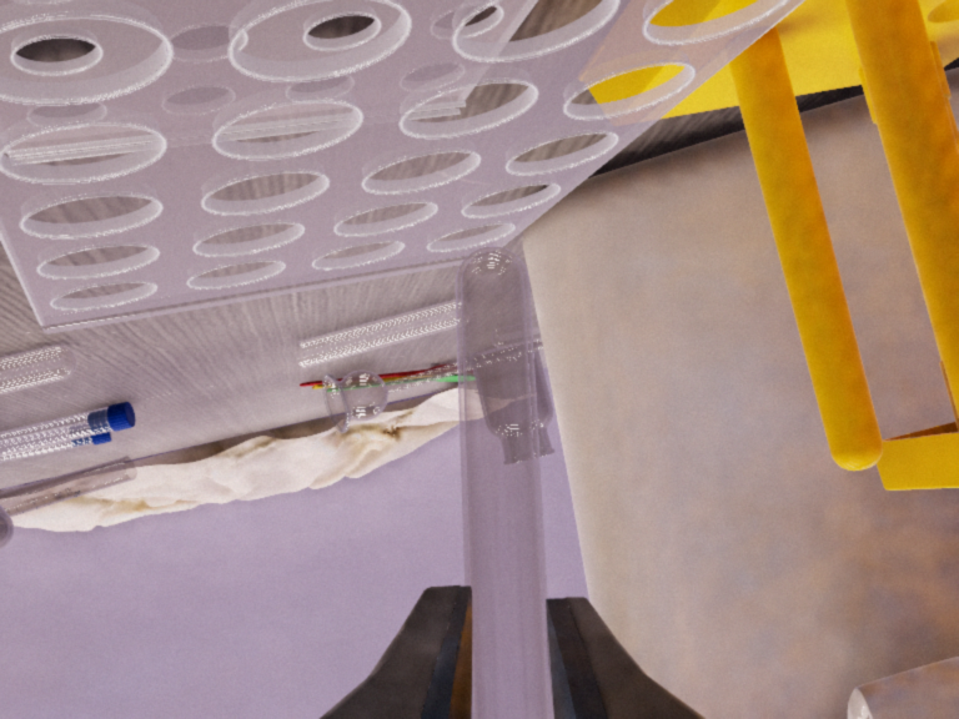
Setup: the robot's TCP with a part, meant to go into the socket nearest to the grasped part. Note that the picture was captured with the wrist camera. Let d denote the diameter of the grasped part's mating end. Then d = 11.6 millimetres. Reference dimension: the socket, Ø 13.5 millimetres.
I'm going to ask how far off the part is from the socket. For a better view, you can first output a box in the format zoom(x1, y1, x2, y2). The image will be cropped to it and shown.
zoom(280, 160, 700, 580)
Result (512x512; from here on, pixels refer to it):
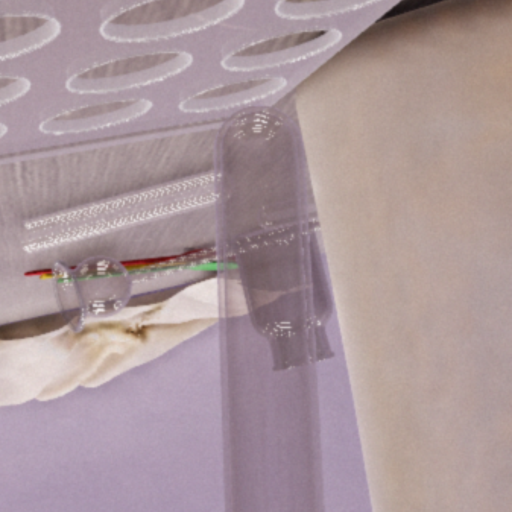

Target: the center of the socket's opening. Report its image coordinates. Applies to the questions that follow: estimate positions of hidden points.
[233, 95]

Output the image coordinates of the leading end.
[257, 109]

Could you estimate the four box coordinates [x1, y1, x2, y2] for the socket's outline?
[182, 79, 283, 111]

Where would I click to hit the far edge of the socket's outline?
[236, 105]

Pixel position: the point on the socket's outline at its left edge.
[182, 108]

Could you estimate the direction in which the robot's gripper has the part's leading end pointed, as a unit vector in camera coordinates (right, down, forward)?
[-0.04, -0.95, 0.31]

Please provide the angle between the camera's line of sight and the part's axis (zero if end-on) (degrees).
66

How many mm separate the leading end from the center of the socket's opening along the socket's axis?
2.8 mm

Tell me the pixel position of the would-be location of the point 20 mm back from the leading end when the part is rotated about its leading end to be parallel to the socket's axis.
[293, 258]

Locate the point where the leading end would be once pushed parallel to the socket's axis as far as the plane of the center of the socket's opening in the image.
[251, 88]

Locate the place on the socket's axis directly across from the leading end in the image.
[238, 116]

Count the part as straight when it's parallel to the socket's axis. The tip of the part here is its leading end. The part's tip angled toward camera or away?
away

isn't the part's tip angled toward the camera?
no
